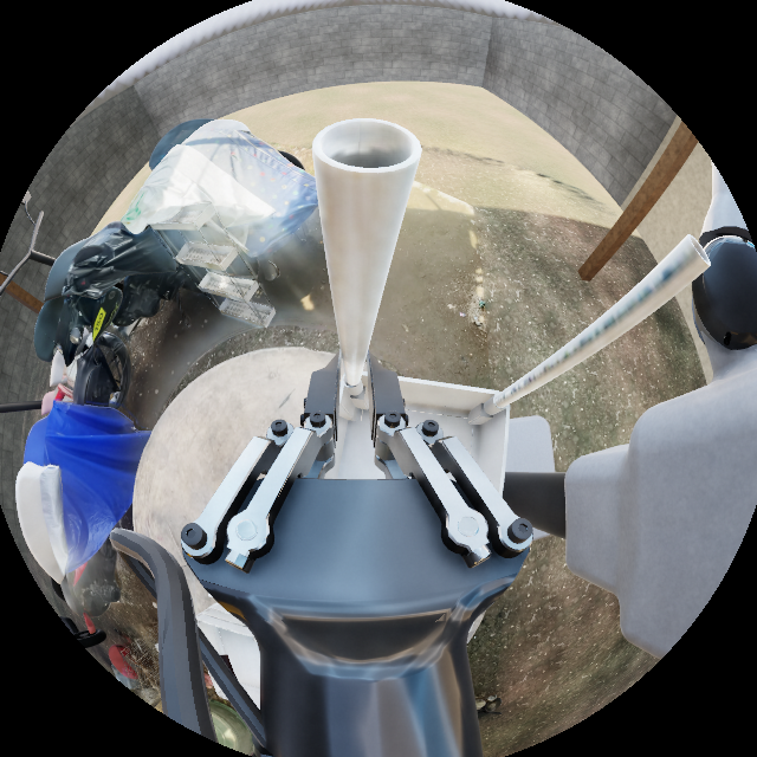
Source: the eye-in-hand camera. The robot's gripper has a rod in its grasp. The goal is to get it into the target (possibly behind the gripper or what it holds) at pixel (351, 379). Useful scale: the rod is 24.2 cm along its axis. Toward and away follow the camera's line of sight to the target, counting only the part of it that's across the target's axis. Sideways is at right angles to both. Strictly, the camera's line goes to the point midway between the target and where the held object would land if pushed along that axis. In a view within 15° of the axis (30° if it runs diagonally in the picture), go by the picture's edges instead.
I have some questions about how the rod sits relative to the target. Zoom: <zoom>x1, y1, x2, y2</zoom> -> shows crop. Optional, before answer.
<zoom>290, 300, 410, 420</zoom>
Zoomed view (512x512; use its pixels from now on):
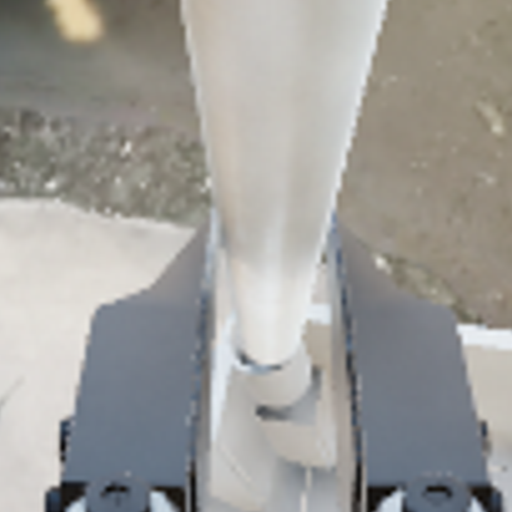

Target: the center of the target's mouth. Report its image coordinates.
(260, 337)

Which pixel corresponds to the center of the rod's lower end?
(269, 333)

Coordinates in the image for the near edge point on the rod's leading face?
(281, 363)

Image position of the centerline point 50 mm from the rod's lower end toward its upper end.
(270, 299)

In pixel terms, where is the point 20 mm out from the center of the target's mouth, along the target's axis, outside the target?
(248, 309)

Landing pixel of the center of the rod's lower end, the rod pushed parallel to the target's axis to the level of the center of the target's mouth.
(271, 339)

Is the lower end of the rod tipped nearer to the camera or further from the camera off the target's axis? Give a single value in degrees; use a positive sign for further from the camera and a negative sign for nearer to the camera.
12.3

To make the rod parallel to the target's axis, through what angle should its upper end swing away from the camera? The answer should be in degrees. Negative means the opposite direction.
12.3

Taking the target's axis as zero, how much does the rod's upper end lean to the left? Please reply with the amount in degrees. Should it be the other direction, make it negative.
-2.7

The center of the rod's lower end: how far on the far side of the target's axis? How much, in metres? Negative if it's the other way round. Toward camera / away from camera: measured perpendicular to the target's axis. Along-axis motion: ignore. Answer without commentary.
-0.0015
